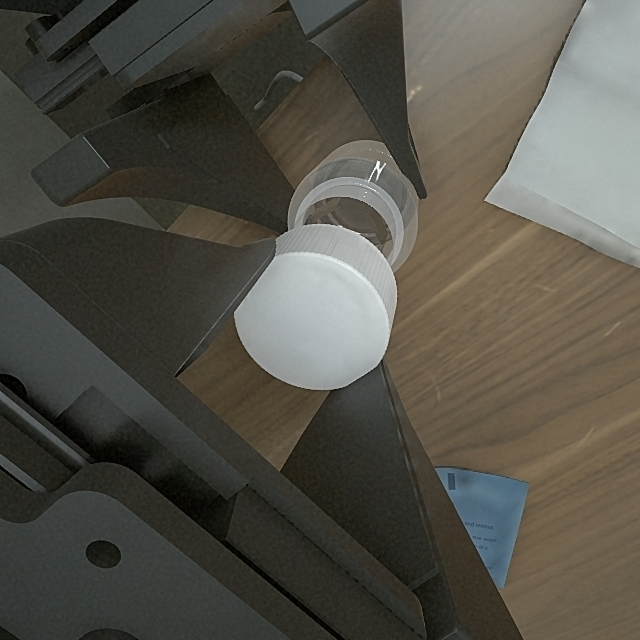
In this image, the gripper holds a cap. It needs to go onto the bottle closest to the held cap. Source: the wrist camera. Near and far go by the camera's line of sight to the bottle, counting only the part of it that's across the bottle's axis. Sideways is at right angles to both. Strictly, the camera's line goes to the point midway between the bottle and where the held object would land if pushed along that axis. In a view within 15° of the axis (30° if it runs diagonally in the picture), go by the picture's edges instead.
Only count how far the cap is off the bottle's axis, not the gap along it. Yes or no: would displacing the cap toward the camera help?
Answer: Yes
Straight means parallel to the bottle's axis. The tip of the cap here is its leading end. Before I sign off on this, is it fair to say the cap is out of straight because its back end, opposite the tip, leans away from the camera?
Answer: Yes
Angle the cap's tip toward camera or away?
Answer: away
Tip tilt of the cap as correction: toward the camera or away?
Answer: As correction, the tip should be tilted 5° away from the camera.
